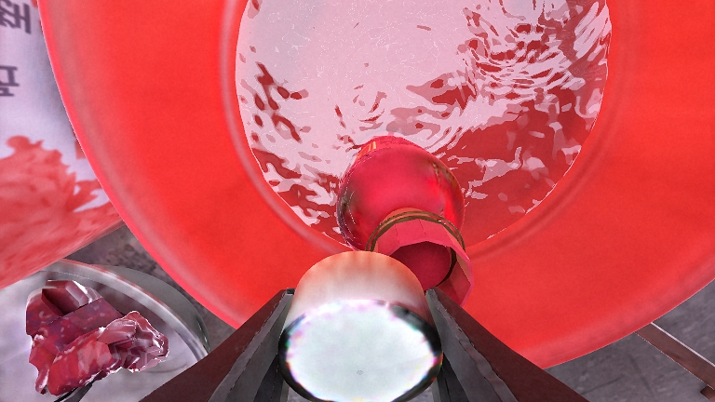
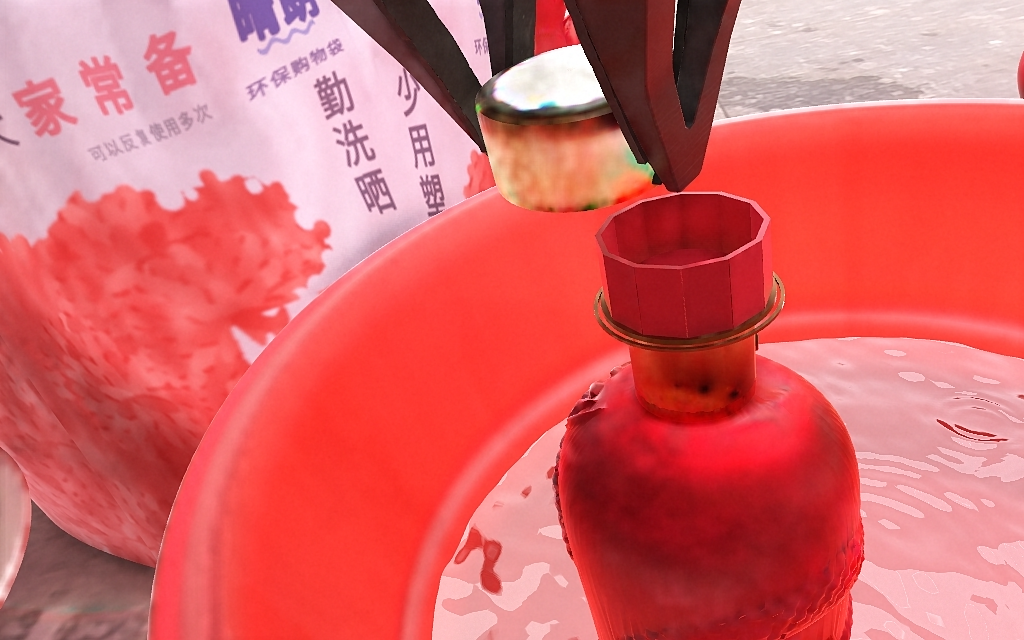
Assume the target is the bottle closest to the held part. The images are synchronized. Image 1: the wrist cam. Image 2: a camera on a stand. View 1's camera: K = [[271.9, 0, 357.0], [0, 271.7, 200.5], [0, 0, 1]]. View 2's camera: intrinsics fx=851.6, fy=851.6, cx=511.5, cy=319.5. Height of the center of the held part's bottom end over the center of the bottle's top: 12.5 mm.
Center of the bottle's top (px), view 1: [422, 283]
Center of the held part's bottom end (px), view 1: [359, 303]
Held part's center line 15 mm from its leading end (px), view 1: [359, 340]
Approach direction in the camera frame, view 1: [0.03, -0.33, 0.94]
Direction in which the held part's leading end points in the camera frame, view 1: [0.00, -0.40, 0.92]
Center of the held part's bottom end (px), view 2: [587, 166]
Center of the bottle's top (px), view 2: [680, 227]
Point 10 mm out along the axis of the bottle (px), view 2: [677, 187]
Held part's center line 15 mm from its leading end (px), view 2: [577, 108]
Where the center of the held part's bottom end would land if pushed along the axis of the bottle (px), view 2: [594, 212]
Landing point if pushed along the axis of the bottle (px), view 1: [360, 282]
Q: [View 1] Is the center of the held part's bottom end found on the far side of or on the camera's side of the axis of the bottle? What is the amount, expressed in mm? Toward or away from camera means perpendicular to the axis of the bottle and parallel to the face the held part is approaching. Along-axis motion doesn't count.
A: 4 mm to the camera's side
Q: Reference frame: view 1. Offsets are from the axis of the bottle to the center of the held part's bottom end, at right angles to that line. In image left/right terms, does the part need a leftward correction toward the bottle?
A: No
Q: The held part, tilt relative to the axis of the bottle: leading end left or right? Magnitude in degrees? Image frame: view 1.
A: 1° left
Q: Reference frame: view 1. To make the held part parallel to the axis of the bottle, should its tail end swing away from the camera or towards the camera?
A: Towards
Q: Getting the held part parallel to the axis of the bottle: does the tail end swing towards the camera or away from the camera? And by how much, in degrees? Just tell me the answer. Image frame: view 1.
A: 5° towards
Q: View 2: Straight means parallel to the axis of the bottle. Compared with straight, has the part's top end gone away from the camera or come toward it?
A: Toward
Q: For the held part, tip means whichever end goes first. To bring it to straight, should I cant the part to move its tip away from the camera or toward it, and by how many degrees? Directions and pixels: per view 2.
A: Tip toward the camera, 4°
